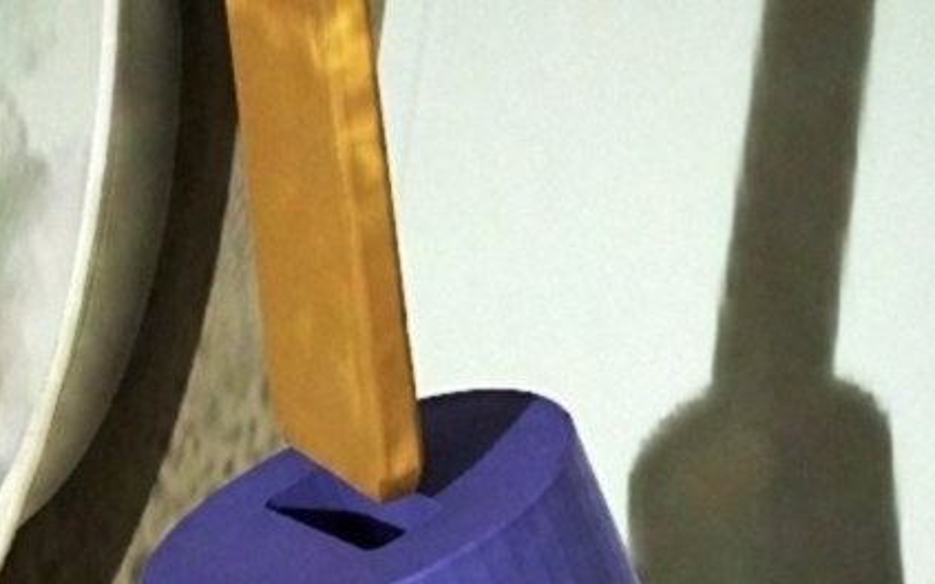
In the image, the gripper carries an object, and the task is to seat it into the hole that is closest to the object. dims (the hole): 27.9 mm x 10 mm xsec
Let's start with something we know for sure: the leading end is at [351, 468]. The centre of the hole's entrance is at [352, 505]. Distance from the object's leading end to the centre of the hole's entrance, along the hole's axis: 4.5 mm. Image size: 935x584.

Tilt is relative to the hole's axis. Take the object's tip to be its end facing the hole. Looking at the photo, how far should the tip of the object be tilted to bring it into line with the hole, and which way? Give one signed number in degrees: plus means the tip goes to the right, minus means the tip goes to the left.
15°
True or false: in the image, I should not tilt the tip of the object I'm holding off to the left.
True
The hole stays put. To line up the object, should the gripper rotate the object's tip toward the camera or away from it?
Rotate the tip 6° toward the camera.
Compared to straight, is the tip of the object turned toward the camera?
No
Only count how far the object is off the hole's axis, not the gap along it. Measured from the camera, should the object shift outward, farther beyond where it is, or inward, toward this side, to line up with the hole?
Outward
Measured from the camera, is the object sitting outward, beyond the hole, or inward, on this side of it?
Inward
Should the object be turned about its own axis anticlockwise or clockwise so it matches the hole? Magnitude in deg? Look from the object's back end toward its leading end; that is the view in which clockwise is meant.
clockwise, 1°
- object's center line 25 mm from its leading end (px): [324, 251]
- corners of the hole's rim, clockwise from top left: [259, 504], [334, 460], [450, 505], [372, 553]
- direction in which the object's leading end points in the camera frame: [0.11, 0.90, 0.43]
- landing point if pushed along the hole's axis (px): [366, 504]
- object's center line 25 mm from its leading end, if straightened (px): [260, 261]
